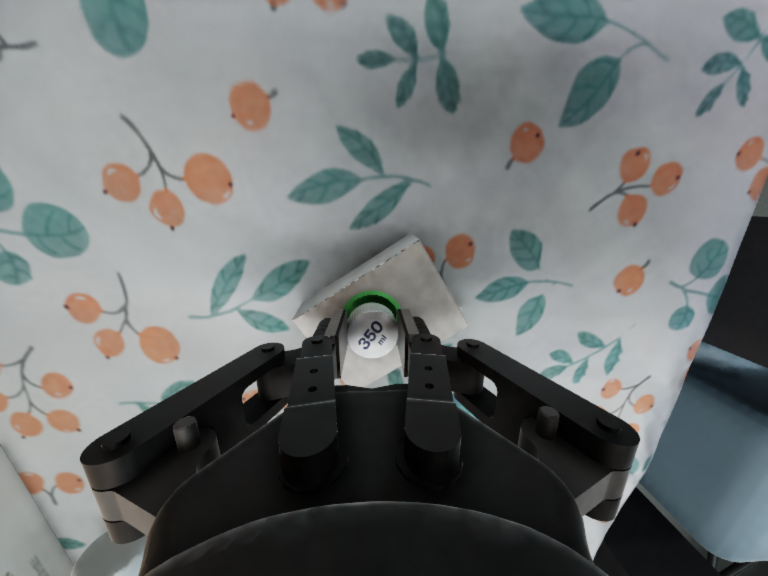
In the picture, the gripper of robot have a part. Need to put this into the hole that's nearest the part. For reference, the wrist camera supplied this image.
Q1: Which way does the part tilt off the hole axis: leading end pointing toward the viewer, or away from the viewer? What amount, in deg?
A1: 2 deg away

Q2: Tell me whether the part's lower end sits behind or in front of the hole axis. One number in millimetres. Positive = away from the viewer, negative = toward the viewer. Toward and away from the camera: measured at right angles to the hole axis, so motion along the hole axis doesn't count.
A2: 3

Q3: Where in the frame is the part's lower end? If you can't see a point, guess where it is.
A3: (371, 325)

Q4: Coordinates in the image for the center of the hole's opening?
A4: (372, 319)

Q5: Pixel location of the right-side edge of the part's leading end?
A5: (395, 322)

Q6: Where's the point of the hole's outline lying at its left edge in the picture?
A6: (345, 322)

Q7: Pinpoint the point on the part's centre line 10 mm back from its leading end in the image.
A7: (372, 332)

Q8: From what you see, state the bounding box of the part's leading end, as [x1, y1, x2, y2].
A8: [347, 302, 395, 347]

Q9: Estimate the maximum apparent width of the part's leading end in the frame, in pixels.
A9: 49

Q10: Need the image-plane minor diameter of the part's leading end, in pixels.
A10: 45

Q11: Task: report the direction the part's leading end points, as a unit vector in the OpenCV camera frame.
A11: [-0.09, -0.27, 0.96]

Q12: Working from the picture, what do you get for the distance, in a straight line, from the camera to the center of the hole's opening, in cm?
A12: 16.7 cm

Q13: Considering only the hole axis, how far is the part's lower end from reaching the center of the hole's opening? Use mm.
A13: 2 mm

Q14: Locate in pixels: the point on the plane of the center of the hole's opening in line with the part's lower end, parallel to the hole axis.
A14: (371, 323)
